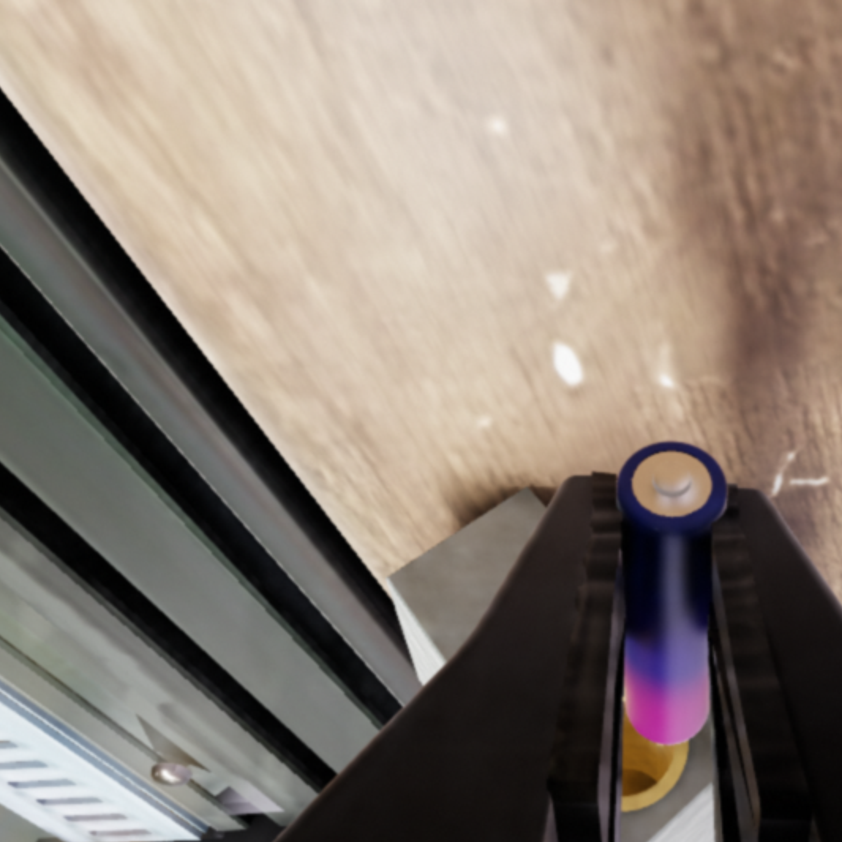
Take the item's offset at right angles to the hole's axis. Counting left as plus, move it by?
5.5 mm
